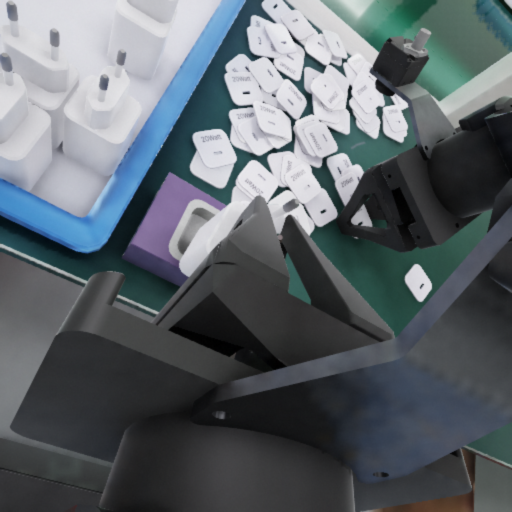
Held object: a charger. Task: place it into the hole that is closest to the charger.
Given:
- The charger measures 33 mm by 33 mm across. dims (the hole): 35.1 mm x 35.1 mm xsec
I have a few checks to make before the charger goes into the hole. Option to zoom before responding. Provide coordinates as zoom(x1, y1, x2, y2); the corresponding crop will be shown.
zoom(130, 150, 340, 360)
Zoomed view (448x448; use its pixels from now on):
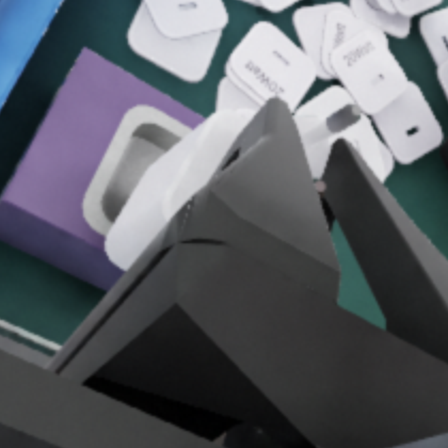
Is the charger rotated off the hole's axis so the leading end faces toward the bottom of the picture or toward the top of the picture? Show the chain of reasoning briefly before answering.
Leading end at [177, 235]
50 mm back along its center line: [262, 189]
If it were straight, that would be at [262, 183]
The difference has a component of 6.0 px toward the bottom of the picture
At about 4.39 px/mm, that's 6.0 / 4.39 = 1.4 mm
Its rear end leans asin(1.4 / 50) = 2° that way, so its leading end points toward the top of the picture
Answer: Up
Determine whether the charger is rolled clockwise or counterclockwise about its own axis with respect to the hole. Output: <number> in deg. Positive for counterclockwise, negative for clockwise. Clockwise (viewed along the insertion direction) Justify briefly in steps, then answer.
Across its leading end, its midline runs from [126, 201] to [226, 268]
Matched to the hole, that would run from [123, 207] to [228, 262]
So it's rolled about 6° clockwise
Answer: -6
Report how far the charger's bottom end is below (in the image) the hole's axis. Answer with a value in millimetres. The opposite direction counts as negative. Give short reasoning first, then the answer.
Leading end at [177, 235], hole at [170, 191]
Gap along the axis ≈ 16.8 mm
Pushed straight in, it lands at [156, 249]
Its miss has a component of 59.5 px toward the bottom of the picture
Scale that way ≈ 3.27 px/mm
Offset = 59.5 / 3.27 = 18.2 mm
Answer: 18.2
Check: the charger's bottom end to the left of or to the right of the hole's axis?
Left
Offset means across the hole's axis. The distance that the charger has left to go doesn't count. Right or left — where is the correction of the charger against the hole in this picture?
Right
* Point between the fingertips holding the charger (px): [295, 138]
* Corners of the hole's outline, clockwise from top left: [141, 114], [239, 171], [200, 268], [93, 213]
